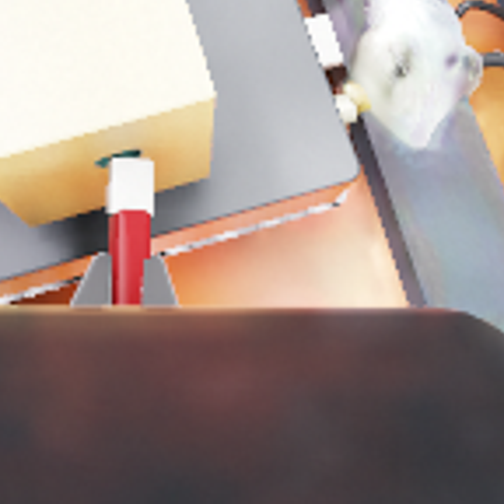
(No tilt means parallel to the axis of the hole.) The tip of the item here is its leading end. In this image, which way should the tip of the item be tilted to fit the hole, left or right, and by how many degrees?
Left, 16 degrees
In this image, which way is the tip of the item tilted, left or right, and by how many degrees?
Right, 16 degrees
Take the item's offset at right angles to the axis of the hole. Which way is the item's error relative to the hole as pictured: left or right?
Right
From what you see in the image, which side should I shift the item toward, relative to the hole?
The left
